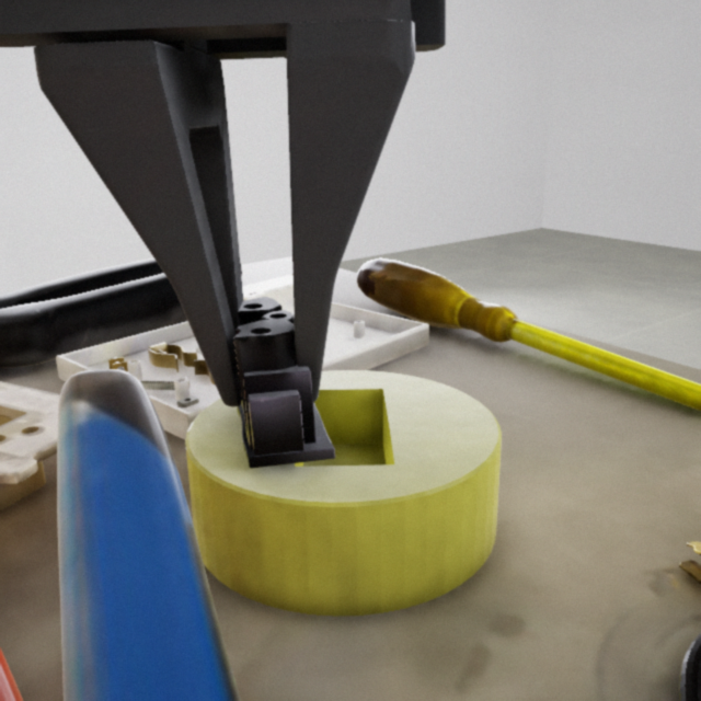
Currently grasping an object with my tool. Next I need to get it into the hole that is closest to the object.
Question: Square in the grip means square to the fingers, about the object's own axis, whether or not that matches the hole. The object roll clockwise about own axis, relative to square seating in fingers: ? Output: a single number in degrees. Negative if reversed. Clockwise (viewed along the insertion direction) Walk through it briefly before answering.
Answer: Across its bottom, its midline runs from [240, 428] to [319, 420]
Square in the fingers, that would run from [240, 425] to [319, 423]
So it's rolled about 12° counterclockwise
=> -12
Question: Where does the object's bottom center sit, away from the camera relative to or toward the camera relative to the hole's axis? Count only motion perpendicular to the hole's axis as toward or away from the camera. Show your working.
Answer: Bottom at [280, 424], hole at [343, 423]
Gap along the axis ≈ 1.1 mm
Pushed straight in, it lands at [280, 428]
Its miss has a component of 2.9 px toward the camera
Scale that way ≈ 1.76 px/mm
Offset = 2.9 / 1.76 = 1.6 mm
=> Toward
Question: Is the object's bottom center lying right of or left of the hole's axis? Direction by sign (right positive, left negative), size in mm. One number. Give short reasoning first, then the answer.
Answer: Bottom at [280, 424], hole at [343, 423]
Gap along the axis ≈ 1.1 mm
Pushed straight in, it lands at [280, 428]
Its miss has a component of 63.5 px left
Scale that way ≈ 4.21 px/mm
Offset = 63.5 / 4.21 = 15.1 mm
=> -15.1
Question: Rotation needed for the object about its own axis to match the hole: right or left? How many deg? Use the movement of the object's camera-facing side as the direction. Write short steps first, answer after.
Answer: Across its bottom, its midline runs from [240, 428] to [319, 420]
Matched to the hole, that would run from [240, 424] to [319, 423]
So it's rolled about 12° right
=> 12 deg left
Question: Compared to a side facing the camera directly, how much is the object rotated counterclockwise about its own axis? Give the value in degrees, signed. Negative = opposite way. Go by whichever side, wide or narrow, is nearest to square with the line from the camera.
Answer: 6
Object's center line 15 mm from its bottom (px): [277, 364]
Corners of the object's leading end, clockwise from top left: [234, 395], [305, 388], [335, 459], [247, 469]
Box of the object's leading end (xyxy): [234, 388, 335, 469]
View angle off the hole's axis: 65 deg
